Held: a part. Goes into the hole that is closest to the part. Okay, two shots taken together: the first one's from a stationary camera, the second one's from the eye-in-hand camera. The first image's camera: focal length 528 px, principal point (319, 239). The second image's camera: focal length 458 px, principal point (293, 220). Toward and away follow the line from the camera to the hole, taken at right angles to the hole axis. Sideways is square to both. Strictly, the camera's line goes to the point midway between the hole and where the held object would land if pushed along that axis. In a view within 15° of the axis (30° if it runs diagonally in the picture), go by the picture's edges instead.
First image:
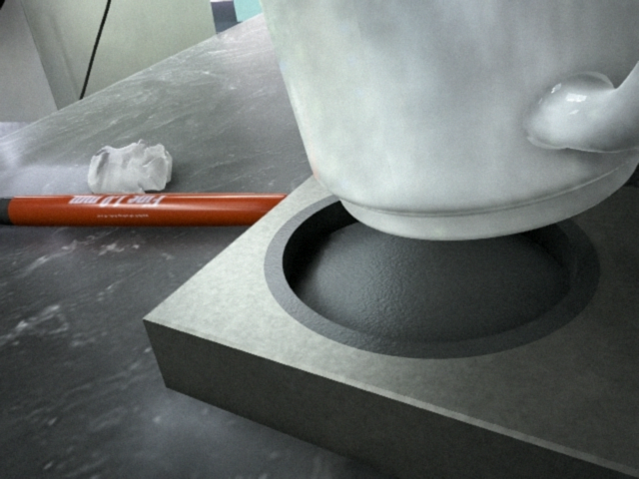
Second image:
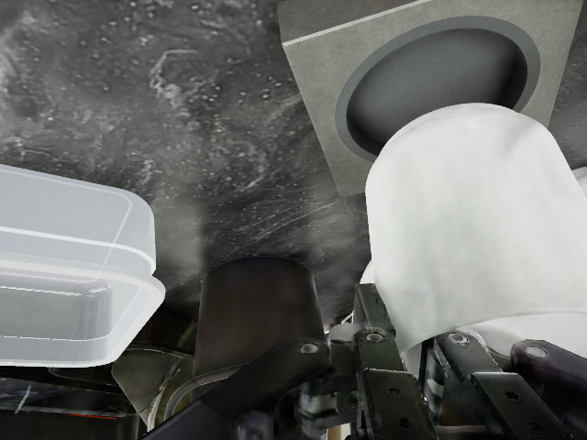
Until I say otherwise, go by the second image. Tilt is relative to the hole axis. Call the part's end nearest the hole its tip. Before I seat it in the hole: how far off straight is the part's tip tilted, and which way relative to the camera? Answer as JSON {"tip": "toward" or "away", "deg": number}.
{"tip": "away", "deg": 9}
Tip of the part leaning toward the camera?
No
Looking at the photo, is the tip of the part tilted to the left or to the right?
To the right.
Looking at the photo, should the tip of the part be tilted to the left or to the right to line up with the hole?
To the left.
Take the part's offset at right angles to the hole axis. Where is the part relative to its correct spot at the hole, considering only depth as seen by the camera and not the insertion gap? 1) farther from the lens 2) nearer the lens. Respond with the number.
1
